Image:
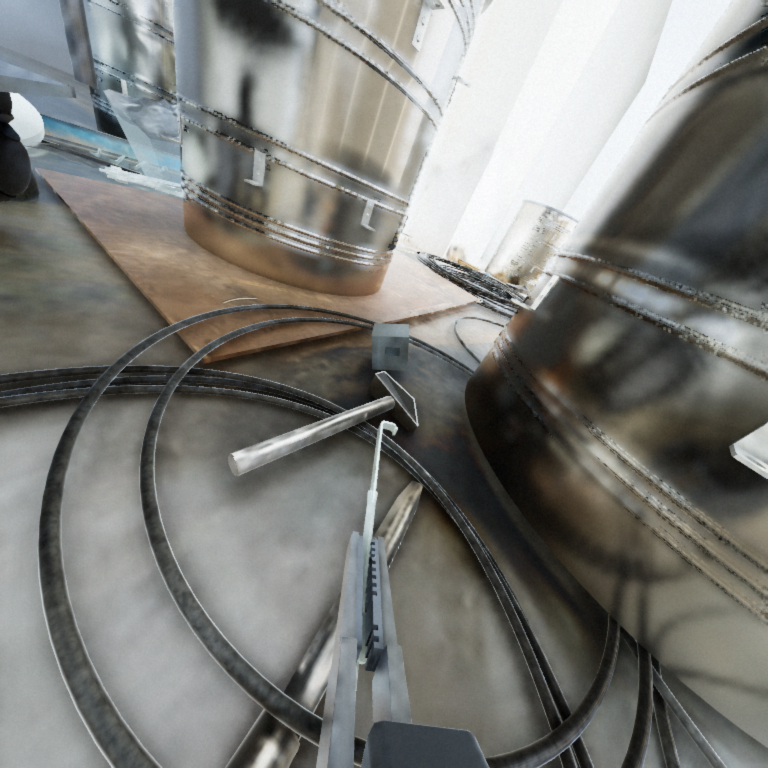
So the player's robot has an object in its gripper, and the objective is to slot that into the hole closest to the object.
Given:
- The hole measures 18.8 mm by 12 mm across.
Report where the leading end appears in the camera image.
[388, 424]
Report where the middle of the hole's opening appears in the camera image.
[392, 351]
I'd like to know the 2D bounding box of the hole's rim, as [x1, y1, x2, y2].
[384, 347, 399, 356]
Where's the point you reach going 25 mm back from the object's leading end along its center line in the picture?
[385, 448]
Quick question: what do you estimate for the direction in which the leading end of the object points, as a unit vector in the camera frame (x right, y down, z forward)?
[0.08, -0.62, 0.78]
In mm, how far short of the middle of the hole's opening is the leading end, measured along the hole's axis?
Unclear at this size: roughly 107 to 142 mm. A closer look would help.
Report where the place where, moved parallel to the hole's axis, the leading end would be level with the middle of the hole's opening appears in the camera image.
[392, 350]
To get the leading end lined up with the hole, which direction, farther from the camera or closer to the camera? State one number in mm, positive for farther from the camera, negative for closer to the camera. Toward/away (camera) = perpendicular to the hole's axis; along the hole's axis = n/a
2
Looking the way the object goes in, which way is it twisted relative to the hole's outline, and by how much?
Clockwise, 18°
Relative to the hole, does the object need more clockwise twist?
No.
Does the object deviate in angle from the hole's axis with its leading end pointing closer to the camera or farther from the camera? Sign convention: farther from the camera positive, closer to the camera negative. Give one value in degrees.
-4
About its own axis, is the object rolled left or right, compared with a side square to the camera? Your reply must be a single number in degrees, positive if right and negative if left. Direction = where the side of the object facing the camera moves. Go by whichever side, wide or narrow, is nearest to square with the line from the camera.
15
